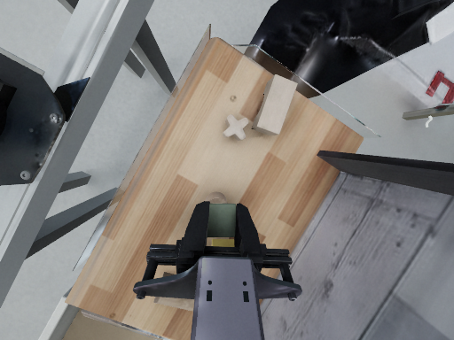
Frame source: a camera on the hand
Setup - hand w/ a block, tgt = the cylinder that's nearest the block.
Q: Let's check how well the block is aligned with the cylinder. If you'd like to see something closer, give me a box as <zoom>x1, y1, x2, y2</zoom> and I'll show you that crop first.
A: <zoom>150, 170, 250, 270</zoom>
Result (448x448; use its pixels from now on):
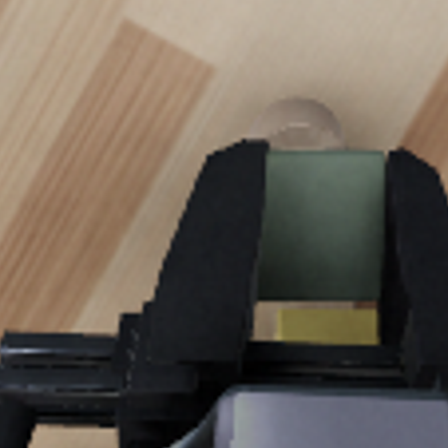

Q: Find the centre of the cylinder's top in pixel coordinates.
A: (300, 177)

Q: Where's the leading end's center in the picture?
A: (309, 212)

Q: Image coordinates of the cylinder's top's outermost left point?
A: (245, 186)

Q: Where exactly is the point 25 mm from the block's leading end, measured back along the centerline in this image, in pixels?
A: (316, 225)

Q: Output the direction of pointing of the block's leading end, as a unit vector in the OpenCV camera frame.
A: [-0.09, 0.16, 0.98]

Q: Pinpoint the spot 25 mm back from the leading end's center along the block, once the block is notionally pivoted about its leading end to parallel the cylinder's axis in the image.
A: (317, 263)

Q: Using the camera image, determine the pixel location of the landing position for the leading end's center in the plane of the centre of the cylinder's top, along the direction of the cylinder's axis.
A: (301, 165)

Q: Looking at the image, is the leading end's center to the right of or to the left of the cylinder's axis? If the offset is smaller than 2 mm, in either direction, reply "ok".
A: ok

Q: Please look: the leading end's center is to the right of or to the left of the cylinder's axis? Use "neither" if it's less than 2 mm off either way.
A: neither

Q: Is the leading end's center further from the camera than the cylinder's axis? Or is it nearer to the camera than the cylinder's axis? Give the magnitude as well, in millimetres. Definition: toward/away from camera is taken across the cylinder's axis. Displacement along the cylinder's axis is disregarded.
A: Nearer, 3.1 mm

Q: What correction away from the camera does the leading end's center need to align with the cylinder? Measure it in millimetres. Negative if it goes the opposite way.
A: 3.1

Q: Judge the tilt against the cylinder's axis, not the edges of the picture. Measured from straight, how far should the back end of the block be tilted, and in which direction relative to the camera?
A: 16.5°, away from the camera

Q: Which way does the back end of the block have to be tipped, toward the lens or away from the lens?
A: Away from the lens
